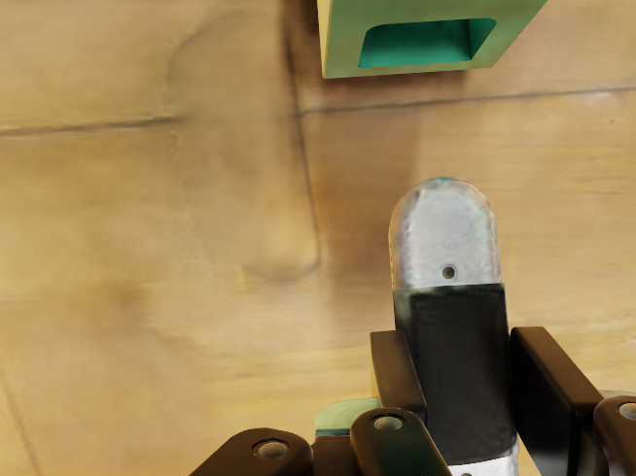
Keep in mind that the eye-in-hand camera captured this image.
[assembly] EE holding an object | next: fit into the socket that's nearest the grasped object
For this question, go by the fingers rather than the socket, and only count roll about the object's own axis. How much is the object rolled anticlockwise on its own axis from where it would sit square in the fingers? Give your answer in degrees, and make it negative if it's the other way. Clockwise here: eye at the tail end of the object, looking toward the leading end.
5
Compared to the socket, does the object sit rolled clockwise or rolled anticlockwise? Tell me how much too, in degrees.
6° anticlockwise
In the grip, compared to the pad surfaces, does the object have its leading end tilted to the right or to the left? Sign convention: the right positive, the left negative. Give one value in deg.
-2
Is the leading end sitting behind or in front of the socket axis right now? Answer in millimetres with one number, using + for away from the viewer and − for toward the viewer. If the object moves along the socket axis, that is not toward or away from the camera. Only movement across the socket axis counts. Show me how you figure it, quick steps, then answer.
Leading end at [435, 182], socket at [423, 44]
Gap along the axis ≈ 31.8 mm
Pushed straight in, it lands at [425, 48]
Its miss has a component of 3.6 px away from the viewer
Scale that way ≈ 1.4 px/mm
Offset = 3.6 / 1.4 = 2.6 mm
Final answer: 2.6
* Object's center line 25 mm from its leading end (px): [444, 289]
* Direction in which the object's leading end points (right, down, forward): [-0.08, -1.00, 0.03]
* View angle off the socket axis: 72°
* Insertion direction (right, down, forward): [-0.07, -1.00, 0.03]
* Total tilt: 1°
